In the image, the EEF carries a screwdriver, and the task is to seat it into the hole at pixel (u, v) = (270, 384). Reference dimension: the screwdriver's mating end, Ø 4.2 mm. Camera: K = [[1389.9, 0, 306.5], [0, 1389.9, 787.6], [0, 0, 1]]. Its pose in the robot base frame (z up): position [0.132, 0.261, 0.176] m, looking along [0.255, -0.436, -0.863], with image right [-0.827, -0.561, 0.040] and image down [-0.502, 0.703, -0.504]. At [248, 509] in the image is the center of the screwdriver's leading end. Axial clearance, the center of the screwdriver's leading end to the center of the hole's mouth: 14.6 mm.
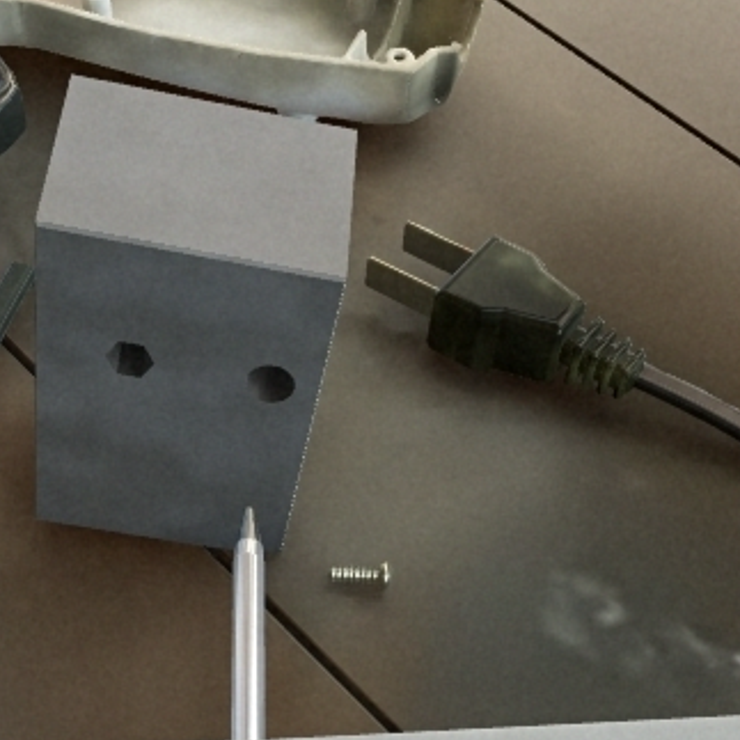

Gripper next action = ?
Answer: Swing the screwdriver's rear end 5° left, pivoting on its leading end. Move the screwdriver 1.1 mm right and 9.8 mm to the near side. Then push it straight in.

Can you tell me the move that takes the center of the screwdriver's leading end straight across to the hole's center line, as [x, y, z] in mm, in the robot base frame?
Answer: [-1.5, -0.9, 9.7]

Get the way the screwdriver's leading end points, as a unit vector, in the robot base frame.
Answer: [0.58, -0.81, 0.02]

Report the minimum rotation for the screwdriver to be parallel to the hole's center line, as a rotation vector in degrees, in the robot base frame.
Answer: [1, 1, -5]

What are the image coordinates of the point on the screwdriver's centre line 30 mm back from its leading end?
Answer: [249, 687]

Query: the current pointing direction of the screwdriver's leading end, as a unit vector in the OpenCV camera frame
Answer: [-0.02, -0.87, 0.49]

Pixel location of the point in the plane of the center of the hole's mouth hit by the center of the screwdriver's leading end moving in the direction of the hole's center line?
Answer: [257, 433]
